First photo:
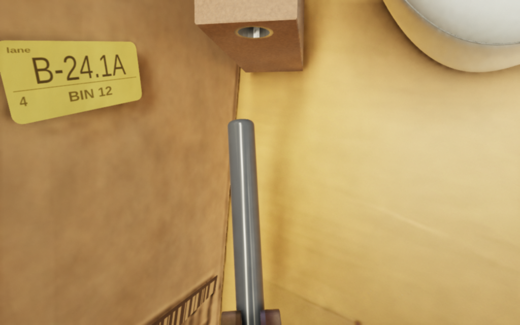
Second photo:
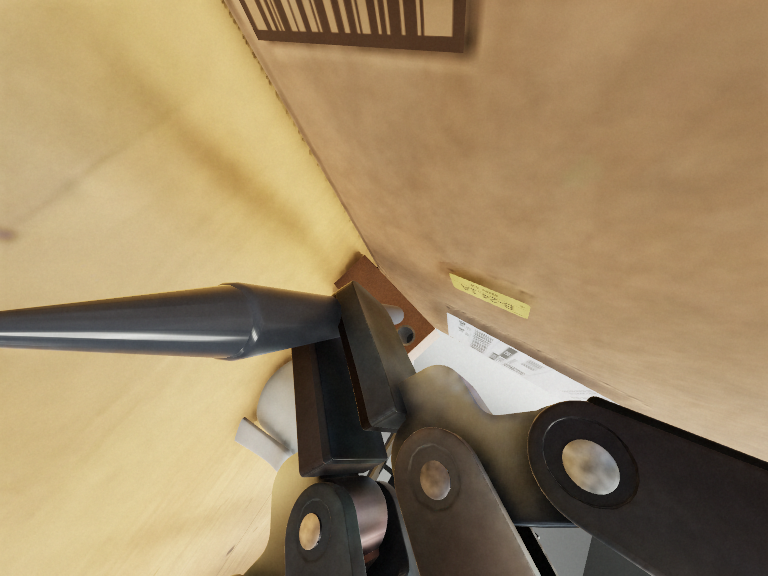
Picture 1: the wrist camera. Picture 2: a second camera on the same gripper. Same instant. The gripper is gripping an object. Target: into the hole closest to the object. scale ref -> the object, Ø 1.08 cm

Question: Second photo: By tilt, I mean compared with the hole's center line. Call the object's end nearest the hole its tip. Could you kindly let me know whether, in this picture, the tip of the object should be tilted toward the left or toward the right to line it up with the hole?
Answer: The tip should be tilted toward the right.
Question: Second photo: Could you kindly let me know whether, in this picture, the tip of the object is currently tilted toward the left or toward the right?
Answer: The tip is tilted toward the left.
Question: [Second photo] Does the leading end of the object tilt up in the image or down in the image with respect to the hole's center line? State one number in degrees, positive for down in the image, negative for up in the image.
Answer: -12
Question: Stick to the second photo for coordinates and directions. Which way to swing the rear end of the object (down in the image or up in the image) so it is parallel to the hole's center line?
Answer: Up
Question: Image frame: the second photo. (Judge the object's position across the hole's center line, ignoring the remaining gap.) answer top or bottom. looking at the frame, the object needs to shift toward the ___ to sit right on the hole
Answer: bottom
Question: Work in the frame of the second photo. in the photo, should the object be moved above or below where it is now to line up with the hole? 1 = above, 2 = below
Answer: 2
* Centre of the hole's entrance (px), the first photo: (253, 32)
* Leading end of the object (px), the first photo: (240, 121)
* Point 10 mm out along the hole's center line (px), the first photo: (253, 60)
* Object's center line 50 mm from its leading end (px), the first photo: (247, 246)
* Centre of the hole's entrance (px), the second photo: (405, 335)
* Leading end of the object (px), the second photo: (395, 314)
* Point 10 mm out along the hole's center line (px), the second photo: (402, 333)
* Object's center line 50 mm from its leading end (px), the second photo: (372, 315)
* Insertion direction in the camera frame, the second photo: [0.28, 0.29, 0.92]
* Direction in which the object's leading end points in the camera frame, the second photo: [0.23, 0.10, 0.97]
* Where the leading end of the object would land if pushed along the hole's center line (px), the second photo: (406, 323)
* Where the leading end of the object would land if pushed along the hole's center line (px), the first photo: (241, 38)
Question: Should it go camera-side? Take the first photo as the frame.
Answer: Yes.
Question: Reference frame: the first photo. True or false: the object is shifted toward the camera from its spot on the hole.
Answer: False
